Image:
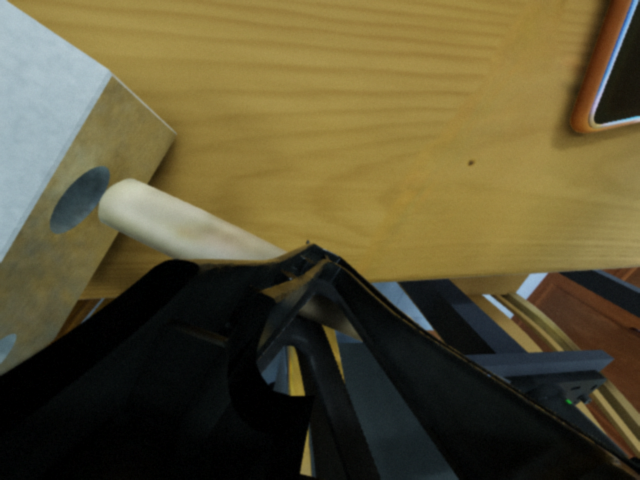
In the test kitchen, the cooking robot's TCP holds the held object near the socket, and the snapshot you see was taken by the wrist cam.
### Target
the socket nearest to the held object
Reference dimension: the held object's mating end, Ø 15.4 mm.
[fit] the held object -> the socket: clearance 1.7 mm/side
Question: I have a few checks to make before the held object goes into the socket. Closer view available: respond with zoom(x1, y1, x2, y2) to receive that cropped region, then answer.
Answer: zoom(40, 70, 360, 390)
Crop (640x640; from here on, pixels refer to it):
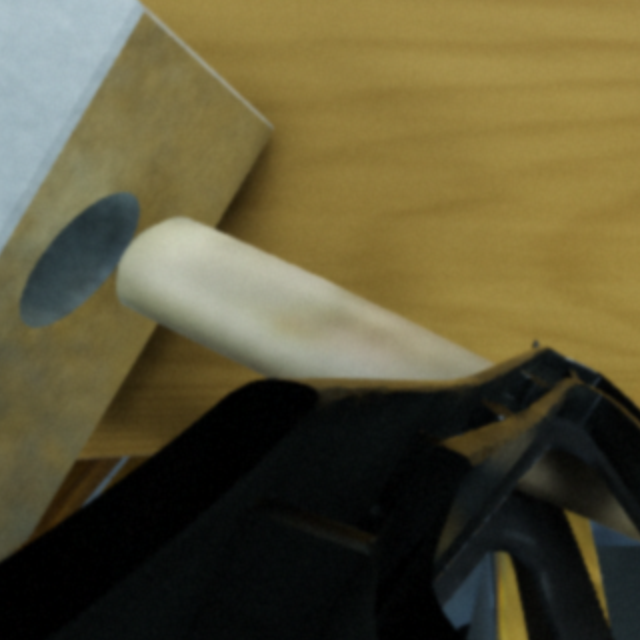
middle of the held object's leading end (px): [145, 255]
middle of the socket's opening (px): [86, 259]
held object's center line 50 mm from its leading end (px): [489, 418]
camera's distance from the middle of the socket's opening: 8.0 cm
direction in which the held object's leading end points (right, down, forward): [-0.85, -0.46, -0.24]
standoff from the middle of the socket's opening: 3.9 mm
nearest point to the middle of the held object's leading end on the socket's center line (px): [124, 276]
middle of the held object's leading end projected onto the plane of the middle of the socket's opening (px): [110, 238]

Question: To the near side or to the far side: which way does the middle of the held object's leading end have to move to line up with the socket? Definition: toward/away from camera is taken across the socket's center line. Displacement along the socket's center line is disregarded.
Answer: near side

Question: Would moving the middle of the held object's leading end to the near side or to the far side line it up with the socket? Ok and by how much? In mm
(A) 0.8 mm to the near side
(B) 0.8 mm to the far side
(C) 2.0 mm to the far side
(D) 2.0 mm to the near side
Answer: D

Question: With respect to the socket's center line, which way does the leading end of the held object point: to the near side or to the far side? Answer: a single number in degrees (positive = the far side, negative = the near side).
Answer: +12

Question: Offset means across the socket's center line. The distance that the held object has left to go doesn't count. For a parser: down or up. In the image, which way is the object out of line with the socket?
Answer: up

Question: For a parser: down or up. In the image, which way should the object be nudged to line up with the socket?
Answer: down
